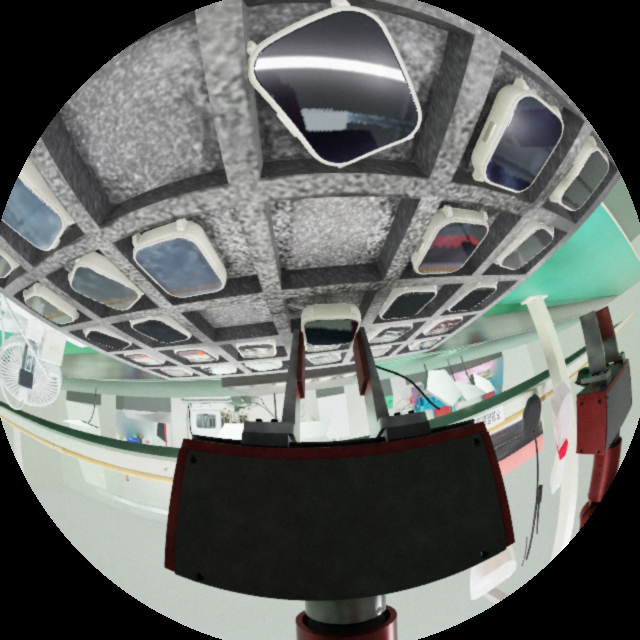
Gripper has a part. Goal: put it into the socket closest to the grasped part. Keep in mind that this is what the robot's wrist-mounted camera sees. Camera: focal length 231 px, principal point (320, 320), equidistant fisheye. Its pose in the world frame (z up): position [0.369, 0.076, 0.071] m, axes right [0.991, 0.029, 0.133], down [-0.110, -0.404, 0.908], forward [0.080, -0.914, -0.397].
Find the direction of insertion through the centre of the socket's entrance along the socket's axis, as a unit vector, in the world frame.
[0.00, 0.00, -1.00]

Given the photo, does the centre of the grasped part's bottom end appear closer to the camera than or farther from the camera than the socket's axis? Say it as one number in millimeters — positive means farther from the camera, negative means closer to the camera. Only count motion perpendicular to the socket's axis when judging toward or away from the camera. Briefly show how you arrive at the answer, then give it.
Leading end at (329, 317), socket at (328, 314)
Gap along the axis ≈ 2.6 mm
Pushed straight in, it lands at (329, 314)
Its miss has a component of 0.2 px farther from the camera
Scale that way ≈ 0.58 px/mm
Offset = 0.2 / 0.58 = 0.3 mm
=> 0.3

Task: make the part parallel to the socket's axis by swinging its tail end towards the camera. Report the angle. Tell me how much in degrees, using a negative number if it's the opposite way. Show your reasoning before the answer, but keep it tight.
Leading end at (329, 317)
10 mm back along its center line: (330, 330)
If it were straight, that would be at (331, 330)
The difference has a component of 0.3 px closer to the camera
At about 0.5 px/mm, that's 0.3 / 0.5 = 0.6 mm
Its tail end leans asin(0.6 / 10) = 3° that way, so its leading end points farther from the camera
=> -3

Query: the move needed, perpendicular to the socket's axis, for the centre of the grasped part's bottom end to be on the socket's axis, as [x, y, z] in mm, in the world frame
[-0.5, 0.4, 0.0]

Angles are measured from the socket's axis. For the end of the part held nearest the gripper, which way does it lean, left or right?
left

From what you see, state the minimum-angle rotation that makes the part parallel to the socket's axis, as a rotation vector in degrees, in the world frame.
[2, 6, 0]
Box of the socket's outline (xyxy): [282, 289, 378, 333]
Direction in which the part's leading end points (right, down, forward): [-0.03, -0.90, 0.44]
